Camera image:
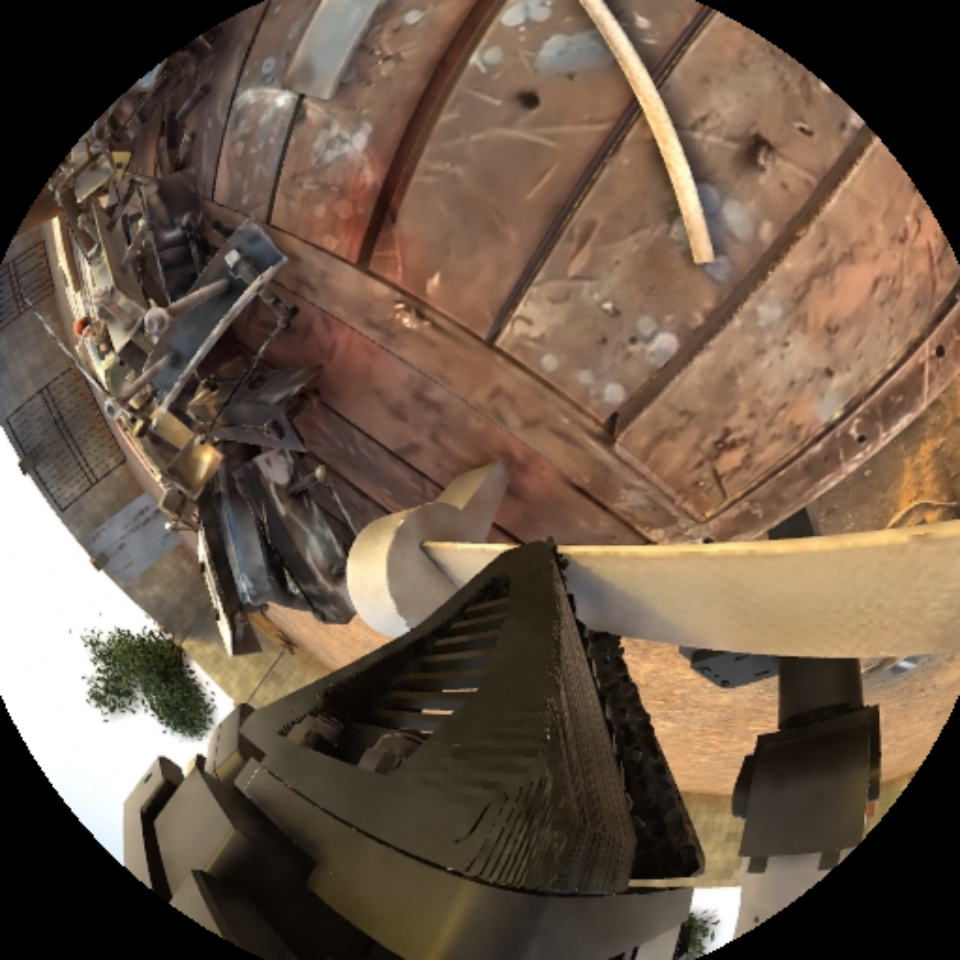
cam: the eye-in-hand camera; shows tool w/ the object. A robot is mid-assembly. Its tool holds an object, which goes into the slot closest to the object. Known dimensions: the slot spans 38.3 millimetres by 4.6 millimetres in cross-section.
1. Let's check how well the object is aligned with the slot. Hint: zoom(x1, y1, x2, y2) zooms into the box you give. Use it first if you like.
zoom(240, 360, 710, 830)
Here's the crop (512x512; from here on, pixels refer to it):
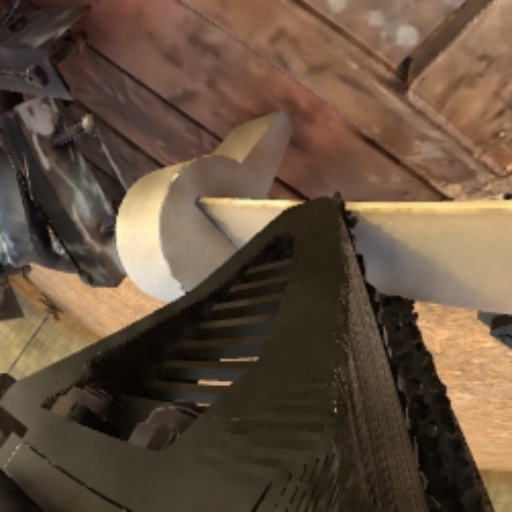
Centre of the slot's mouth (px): [226, 230]
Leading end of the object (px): [227, 231]
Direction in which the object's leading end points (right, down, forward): [-0.57, 0.12, 0.81]
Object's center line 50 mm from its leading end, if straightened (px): [333, 219]
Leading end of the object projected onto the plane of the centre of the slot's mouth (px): [225, 232]
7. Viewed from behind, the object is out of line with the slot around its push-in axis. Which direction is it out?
Clockwise
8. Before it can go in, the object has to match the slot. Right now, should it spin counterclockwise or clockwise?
counterclockwise
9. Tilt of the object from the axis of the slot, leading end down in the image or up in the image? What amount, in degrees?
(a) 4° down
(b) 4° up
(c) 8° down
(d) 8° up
d
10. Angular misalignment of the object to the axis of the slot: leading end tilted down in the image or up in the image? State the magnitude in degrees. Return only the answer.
Up, 8°
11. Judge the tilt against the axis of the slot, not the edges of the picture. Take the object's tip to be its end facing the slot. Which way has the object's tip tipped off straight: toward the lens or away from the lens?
Away from the lens, by 13°.
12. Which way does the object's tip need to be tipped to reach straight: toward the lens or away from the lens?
Toward the lens, by 13°.
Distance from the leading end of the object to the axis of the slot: 0.7 mm
